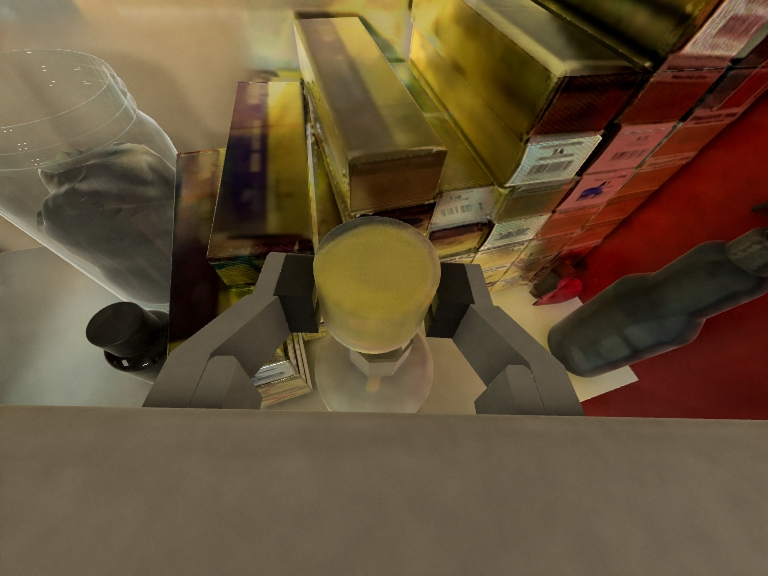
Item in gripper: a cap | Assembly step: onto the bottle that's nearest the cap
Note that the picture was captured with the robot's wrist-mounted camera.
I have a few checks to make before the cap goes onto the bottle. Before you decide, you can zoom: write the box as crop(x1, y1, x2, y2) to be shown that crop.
crop(240, 200, 450, 410)
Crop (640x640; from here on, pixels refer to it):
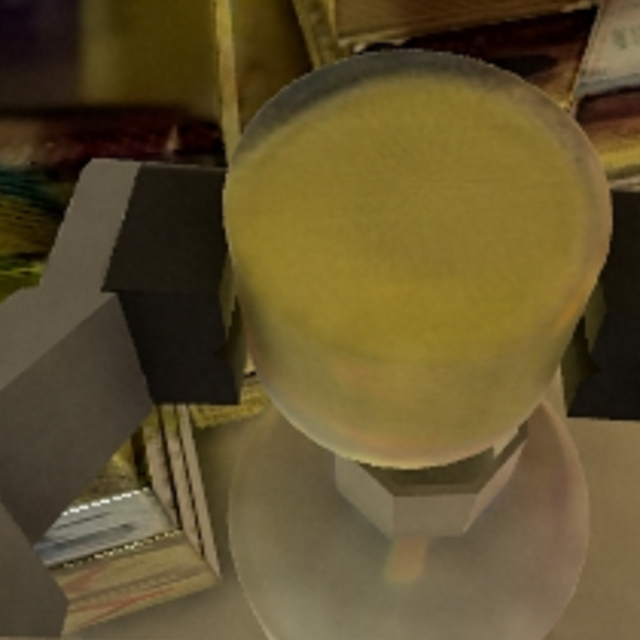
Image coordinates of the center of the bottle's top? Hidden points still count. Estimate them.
(430, 401)
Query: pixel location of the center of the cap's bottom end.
(405, 322)
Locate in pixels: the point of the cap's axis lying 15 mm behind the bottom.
(414, 246)
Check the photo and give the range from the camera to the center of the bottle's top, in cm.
12.1 cm
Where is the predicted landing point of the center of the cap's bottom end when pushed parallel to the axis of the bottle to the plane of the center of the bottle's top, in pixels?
(395, 416)
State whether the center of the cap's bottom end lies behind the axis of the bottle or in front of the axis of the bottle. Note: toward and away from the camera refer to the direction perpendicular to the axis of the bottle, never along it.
In front
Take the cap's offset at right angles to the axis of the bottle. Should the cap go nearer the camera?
No
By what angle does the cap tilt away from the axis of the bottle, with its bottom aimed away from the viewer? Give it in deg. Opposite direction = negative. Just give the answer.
-1
